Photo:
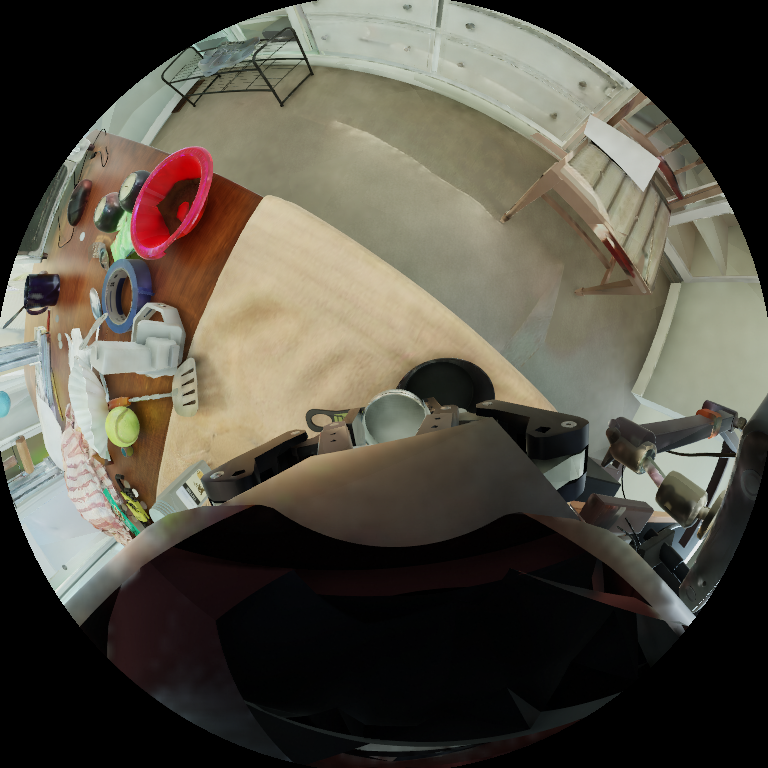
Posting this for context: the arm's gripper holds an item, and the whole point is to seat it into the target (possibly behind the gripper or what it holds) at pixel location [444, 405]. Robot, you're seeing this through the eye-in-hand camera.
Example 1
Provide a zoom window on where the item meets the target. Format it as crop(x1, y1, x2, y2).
crop(240, 250, 570, 580)
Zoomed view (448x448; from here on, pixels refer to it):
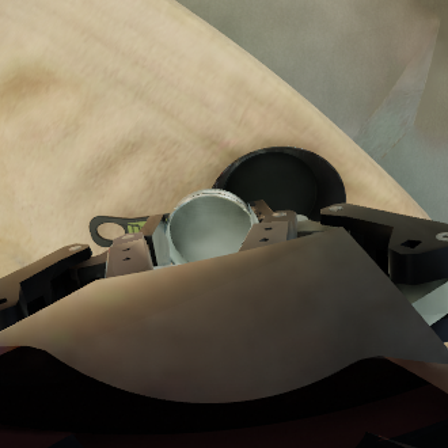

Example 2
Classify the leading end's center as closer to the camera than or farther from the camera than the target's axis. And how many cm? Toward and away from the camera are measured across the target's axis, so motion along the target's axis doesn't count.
Closer, 1.80 cm

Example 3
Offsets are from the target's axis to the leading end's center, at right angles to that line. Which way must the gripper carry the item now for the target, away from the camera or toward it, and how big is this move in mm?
Away from the camera, 18.0 mm.

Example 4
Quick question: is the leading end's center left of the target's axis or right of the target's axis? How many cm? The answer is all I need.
Left, 3.70 cm

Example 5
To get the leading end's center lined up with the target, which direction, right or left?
Right

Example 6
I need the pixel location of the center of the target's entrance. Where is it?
[277, 211]

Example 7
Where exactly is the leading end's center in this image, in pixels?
[211, 230]

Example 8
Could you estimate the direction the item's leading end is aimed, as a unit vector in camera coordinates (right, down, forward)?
[0.06, -0.25, 0.97]

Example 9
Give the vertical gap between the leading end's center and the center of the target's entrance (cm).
5.27 cm

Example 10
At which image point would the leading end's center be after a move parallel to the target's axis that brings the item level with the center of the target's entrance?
[213, 199]

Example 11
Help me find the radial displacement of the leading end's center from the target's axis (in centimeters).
4.12 cm
